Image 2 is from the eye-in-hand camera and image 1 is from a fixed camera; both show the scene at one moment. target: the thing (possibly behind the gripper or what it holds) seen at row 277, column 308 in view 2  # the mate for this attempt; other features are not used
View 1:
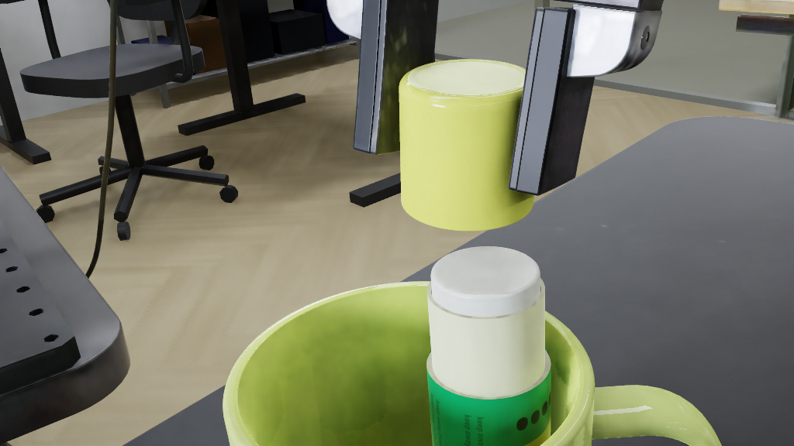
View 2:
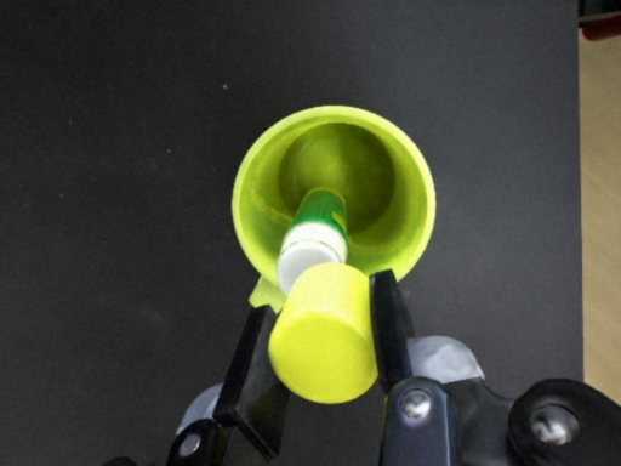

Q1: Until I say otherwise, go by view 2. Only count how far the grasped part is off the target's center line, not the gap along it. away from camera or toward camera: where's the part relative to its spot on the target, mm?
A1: away from camera, 2.2 mm
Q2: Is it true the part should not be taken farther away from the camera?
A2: Yes
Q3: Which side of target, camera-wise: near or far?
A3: Far.
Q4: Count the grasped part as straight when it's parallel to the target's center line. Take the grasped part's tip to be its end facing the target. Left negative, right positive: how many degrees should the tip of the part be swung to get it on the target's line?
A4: -5°
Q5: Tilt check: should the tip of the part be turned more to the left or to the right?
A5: left
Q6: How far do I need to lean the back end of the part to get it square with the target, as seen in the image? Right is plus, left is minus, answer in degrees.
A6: 5°
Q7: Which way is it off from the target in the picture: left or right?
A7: Right
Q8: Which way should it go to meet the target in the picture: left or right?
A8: Left
